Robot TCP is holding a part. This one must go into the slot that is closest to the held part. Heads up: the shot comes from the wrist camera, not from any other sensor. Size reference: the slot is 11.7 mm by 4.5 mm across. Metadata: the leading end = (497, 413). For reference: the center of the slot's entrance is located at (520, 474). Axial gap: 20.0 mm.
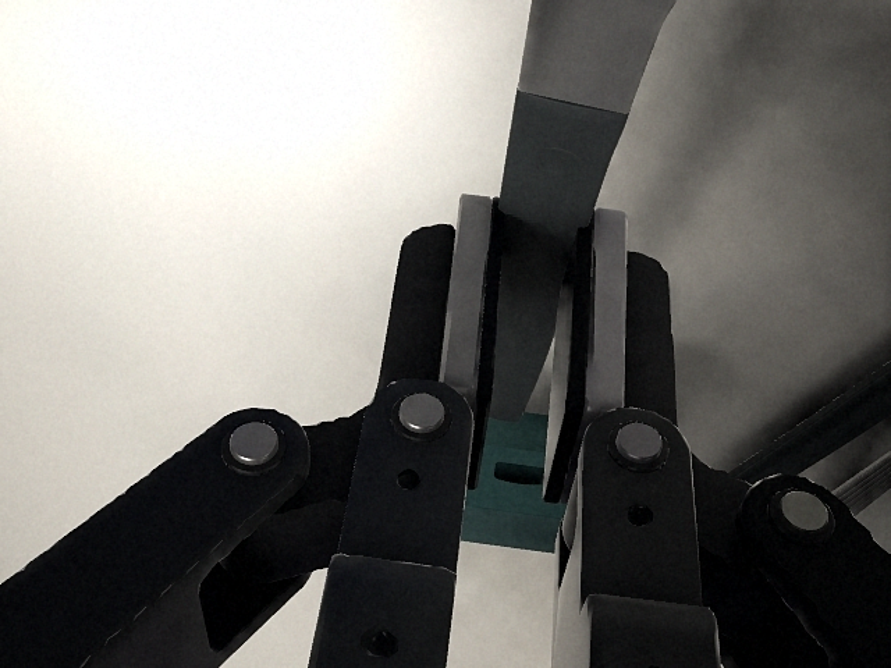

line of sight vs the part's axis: 19°
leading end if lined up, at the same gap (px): (529, 448)
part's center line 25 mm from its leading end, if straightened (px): (507, 371)
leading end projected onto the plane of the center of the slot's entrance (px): (491, 442)
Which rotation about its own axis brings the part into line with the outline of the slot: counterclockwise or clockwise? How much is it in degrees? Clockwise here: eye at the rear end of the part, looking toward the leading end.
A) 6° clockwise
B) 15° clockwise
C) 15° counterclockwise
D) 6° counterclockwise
D
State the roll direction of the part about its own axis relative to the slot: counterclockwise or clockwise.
clockwise
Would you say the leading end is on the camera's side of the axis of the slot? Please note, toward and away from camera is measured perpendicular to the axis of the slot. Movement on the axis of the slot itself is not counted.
no
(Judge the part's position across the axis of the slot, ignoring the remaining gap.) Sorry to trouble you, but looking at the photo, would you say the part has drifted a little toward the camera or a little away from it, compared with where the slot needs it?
away
